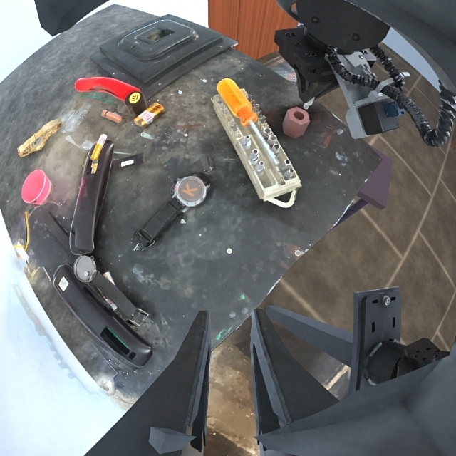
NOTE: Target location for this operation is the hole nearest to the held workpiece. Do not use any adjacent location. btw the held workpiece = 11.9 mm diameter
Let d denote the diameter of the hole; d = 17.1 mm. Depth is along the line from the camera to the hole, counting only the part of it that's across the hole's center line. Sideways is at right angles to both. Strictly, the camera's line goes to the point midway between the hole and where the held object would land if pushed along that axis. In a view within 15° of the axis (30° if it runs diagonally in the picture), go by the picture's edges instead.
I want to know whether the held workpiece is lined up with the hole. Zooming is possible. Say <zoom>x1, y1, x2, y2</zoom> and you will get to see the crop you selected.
<zoom>240, 60, 340, 160</zoom>
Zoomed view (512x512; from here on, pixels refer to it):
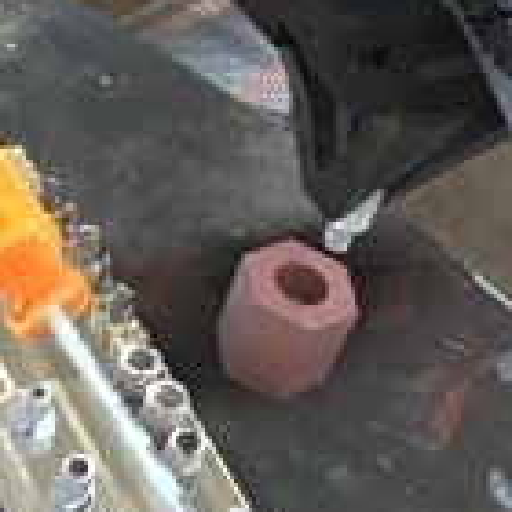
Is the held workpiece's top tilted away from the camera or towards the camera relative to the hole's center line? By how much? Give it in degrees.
Can't tell exactly from this view: probably between 11° towards and 20° away. I'd look again from closer, or from another side.
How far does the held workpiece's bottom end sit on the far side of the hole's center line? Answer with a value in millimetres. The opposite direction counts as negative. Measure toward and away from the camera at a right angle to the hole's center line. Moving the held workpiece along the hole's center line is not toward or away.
-4.4
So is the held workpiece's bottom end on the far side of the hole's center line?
no
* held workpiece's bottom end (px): (335, 243)
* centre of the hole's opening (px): (301, 283)
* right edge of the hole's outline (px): (328, 296)
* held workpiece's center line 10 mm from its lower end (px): (346, 220)
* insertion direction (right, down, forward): [-0.04, 0.24, 0.97]
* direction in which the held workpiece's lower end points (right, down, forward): [-0.02, 0.22, 0.98]
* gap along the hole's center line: 25.4 mm
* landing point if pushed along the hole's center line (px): (309, 298)
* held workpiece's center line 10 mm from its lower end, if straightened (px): (346, 219)
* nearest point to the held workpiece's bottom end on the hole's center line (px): (326, 227)
